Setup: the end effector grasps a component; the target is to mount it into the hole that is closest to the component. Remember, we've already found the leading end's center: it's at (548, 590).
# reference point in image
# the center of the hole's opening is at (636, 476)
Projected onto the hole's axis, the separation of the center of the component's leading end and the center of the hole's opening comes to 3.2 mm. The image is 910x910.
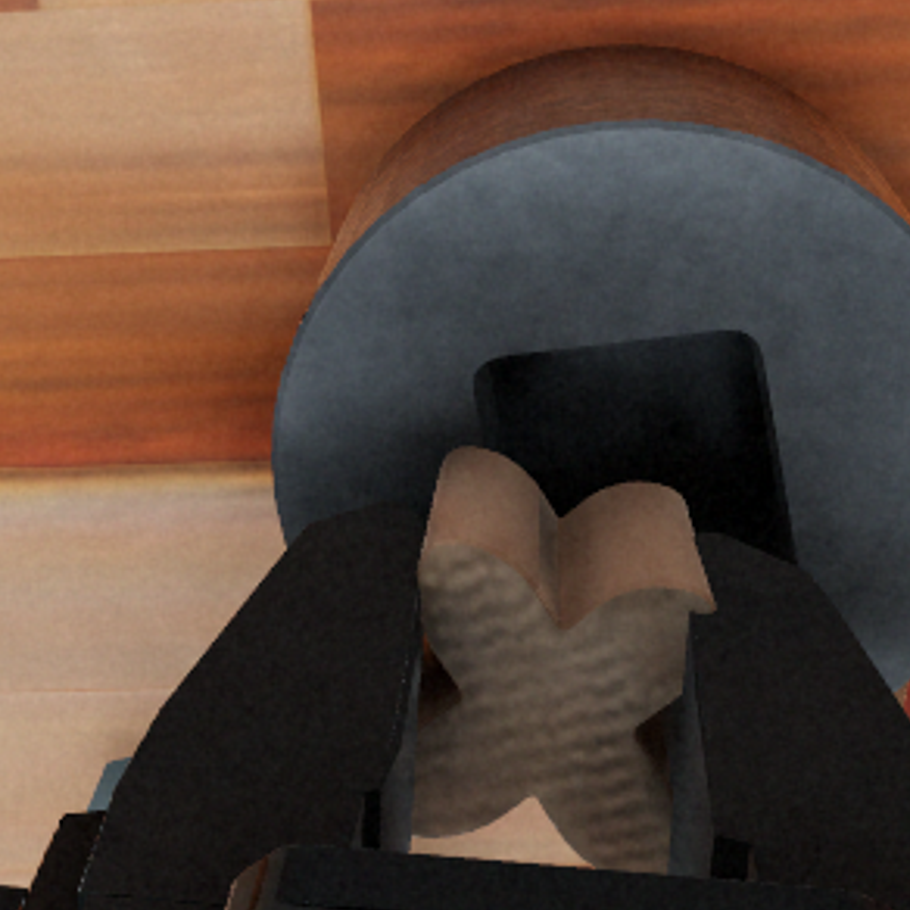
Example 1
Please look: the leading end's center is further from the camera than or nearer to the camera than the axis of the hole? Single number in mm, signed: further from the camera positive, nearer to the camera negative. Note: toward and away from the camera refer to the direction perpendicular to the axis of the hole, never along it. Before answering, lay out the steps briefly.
Leading end at (548, 590), hole at (636, 476)
Gap along the axis ≈ 3.2 mm
Pushed straight in, it lands at (549, 571)
Its miss has a component of 92.9 px further from the camera
Scale that way ≈ 8.93 px/mm
Offset = 92.9 / 8.93 = 10.4 mm
Final answer: 10.4

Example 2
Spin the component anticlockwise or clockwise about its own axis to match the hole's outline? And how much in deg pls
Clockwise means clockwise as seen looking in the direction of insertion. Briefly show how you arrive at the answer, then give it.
Across its leading end, its midline runs from (423, 568) to (674, 612)
Matched to the hole, that would run from (423, 610) to (674, 570)
So it's rolled about 19° clockwise
Final answer: Anticlockwise, 19°

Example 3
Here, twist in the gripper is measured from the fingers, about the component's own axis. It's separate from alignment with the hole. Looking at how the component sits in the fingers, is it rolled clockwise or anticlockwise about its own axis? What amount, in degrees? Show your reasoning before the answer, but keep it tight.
Across its leading end, its midline runs from (423, 568) to (674, 612)
Square in the fingers, that would run from (422, 580) to (676, 600)
So it's rolled about 5° clockwise
Final answer: Clockwise, 5°

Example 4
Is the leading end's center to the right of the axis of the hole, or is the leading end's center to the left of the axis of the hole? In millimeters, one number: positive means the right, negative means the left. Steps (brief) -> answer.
Leading end at (548, 590), hole at (636, 476)
Gap along the axis ≈ 3.2 mm
Pushed straight in, it lands at (549, 571)
Its miss has a component of 91.7 px to the left
Scale that way ≈ 9.99 px/mm
Offset = 91.7 / 9.99 = 9.2 mm
Final answer: -9.2

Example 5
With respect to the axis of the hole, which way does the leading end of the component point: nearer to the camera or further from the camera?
Further
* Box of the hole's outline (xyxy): [467, 318, 800, 623]
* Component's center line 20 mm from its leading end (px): (549, 688)
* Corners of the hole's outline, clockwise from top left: (467, 361), (762, 318), (800, 586), (518, 623)
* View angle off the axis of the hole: 30°
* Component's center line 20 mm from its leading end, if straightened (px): (547, 733)
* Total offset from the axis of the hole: 13.9 mm
